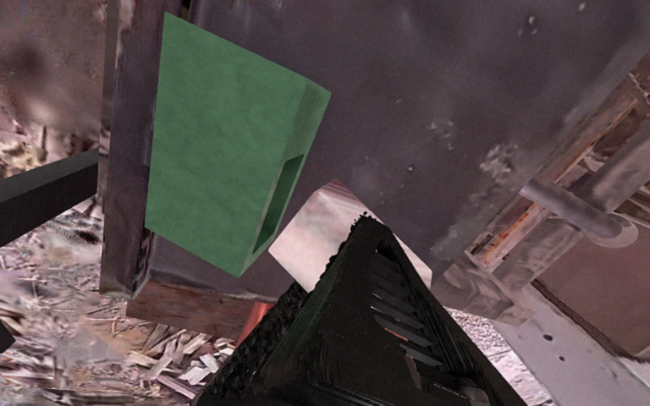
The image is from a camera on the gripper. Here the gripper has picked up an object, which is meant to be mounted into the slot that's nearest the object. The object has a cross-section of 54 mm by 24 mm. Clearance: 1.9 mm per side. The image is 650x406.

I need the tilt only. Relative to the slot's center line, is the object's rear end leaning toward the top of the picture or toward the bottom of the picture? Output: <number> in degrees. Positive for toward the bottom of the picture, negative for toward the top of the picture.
+18
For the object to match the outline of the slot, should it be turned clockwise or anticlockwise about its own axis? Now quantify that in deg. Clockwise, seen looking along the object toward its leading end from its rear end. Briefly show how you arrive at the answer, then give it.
Across its leading end, its midline runs from (279, 240) to (326, 182)
Matched to the slot, that would run from (274, 244) to (330, 180)
So it's rolled about 11° anticlockwise
So: clockwise, 11°
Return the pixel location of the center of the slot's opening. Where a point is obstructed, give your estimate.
(278, 204)
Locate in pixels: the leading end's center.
(299, 215)
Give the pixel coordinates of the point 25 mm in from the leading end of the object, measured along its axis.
(332, 248)
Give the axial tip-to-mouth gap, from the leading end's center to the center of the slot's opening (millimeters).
13.6 mm
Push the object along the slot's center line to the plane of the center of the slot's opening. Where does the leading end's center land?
(277, 204)
